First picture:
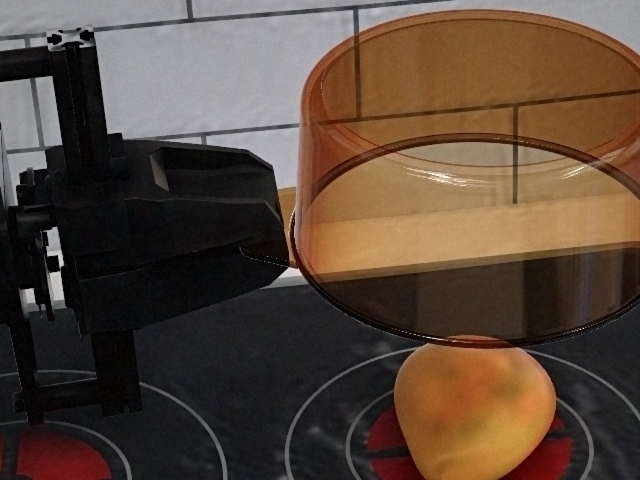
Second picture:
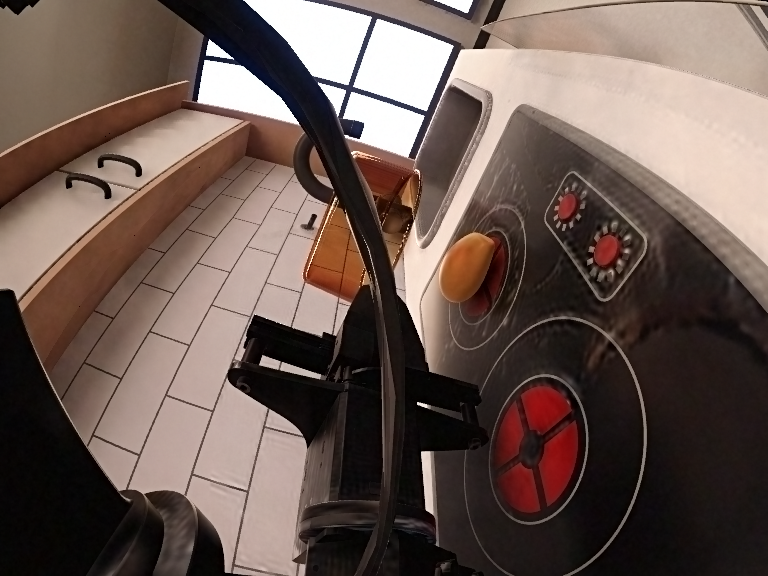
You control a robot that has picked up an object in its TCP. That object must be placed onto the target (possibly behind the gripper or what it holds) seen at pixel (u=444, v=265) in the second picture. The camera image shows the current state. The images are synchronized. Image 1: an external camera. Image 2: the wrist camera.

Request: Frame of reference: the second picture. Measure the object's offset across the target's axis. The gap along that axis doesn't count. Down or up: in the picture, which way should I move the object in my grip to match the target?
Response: down

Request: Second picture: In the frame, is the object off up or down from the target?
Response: up

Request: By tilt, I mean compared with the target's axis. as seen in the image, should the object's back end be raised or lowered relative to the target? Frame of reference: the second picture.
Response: it should be lowered.

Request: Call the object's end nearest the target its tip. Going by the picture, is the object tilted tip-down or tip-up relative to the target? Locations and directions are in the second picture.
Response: tip-down

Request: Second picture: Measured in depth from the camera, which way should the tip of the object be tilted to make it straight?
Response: Toward the camera
